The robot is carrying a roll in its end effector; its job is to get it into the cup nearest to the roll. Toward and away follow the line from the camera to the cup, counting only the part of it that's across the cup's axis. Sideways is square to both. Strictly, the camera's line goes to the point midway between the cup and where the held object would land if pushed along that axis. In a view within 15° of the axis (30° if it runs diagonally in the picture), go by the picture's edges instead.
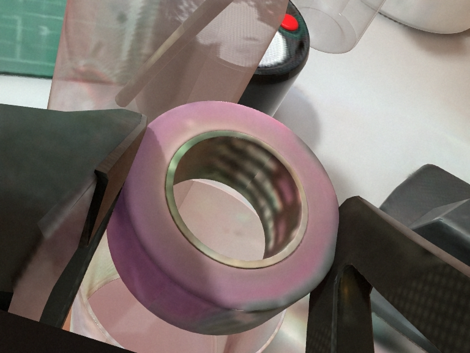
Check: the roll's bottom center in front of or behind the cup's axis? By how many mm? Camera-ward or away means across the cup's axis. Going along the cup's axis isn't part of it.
In front, 6.6 mm

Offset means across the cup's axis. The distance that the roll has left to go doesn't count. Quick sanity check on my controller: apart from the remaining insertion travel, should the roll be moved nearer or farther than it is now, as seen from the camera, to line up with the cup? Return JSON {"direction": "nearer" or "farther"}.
{"direction": "farther"}

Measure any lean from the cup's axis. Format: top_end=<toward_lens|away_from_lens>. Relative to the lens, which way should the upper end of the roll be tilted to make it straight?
top_end=away_from_lens

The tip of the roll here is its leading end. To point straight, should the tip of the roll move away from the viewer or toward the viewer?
toward
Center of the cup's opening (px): (189, 265)
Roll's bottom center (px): (209, 232)
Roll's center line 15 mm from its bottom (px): (235, 200)
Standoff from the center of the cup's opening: 26.5 mm
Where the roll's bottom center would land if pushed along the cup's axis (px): (177, 285)
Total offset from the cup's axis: 6.6 mm
